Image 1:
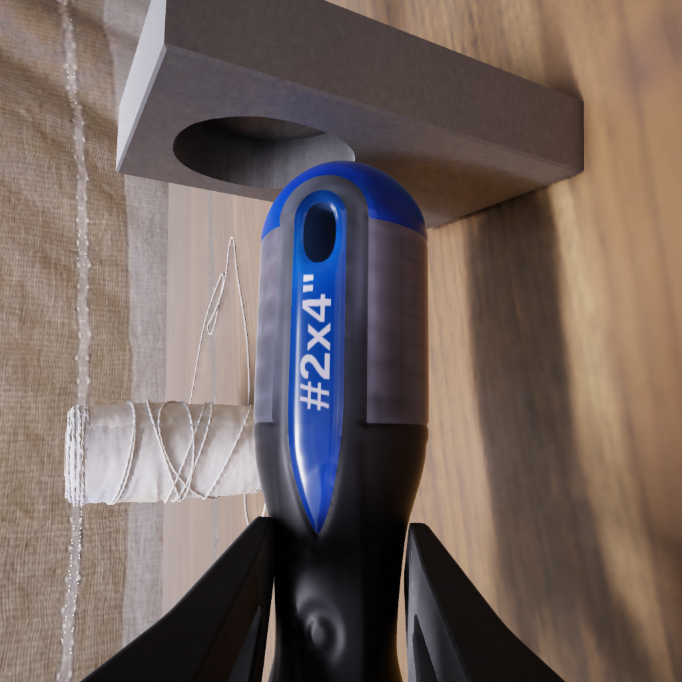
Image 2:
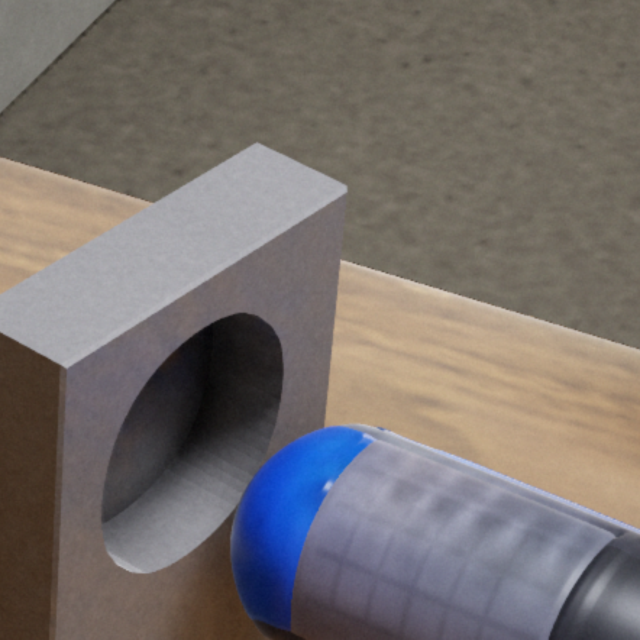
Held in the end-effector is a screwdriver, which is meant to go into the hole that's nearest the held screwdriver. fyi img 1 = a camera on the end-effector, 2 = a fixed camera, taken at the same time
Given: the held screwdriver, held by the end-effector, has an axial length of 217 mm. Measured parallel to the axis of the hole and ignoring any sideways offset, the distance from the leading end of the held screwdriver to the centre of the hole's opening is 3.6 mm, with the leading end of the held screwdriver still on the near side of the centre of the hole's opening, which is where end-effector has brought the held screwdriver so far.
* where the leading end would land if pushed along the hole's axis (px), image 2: [234, 496]
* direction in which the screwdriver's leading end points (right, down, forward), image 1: [0.02, -0.98, 0.17]
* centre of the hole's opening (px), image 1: [264, 158]
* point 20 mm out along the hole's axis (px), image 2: [312, 508]
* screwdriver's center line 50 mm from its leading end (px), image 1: [340, 412]
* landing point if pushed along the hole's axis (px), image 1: [345, 157]
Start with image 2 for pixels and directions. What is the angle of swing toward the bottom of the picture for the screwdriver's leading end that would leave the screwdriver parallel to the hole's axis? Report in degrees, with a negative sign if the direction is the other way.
-6
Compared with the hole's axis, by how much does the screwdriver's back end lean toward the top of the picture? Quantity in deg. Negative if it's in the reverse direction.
+6
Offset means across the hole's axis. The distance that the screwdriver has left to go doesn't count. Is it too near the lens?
No
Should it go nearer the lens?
Yes
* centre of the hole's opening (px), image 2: [194, 444]
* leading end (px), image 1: [344, 173]
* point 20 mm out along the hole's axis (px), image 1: [261, 250]
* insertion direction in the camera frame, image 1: [0.03, -1.00, 0.07]
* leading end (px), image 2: [254, 507]
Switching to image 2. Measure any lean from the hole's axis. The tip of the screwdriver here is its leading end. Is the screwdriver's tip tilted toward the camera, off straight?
Yes.
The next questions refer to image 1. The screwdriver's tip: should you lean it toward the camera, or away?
toward
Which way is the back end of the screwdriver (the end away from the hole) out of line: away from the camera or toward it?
Toward it
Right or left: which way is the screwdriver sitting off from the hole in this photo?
right
